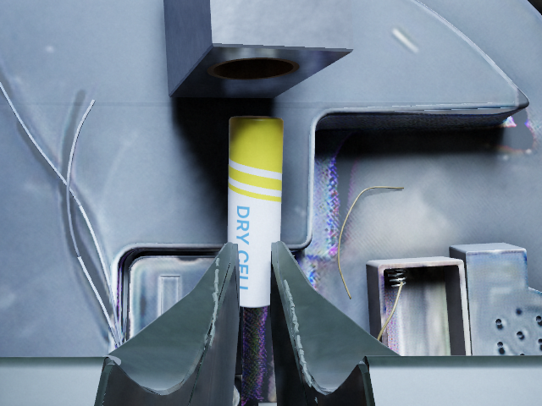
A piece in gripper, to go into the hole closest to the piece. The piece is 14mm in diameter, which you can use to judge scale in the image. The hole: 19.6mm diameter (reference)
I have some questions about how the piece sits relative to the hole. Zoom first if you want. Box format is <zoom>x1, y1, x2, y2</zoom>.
<zoom>90, 0, 410, 320</zoom>
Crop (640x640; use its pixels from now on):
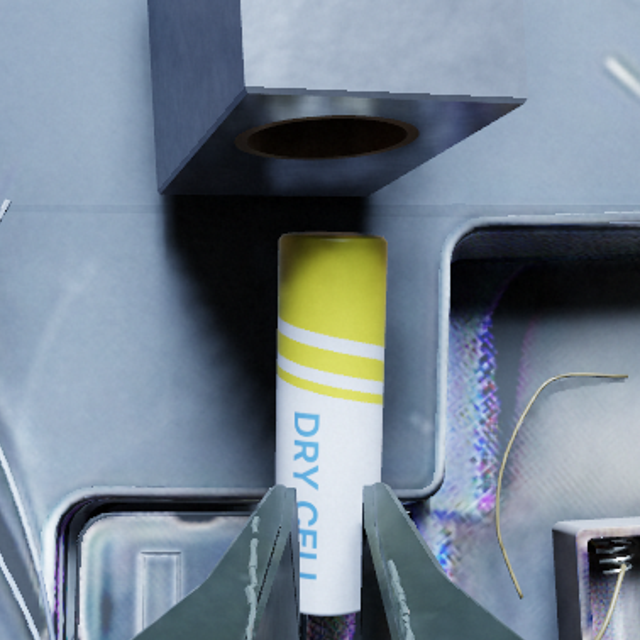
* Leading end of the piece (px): (333, 232)
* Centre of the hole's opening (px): (327, 139)
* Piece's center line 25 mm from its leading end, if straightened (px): (343, 427)

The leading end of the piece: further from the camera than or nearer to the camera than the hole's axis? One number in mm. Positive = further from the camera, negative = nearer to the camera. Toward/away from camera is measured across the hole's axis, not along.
8

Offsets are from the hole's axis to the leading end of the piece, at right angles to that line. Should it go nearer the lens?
Yes
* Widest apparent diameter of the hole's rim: 161 px
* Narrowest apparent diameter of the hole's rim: 38 px
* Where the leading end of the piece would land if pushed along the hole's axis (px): (329, 154)

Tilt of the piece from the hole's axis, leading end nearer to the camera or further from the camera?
Nearer

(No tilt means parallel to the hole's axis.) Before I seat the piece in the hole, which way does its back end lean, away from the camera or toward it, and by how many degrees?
Away from the camera, by 11 degrees.
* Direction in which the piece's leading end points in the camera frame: [0.03, -0.99, -0.17]
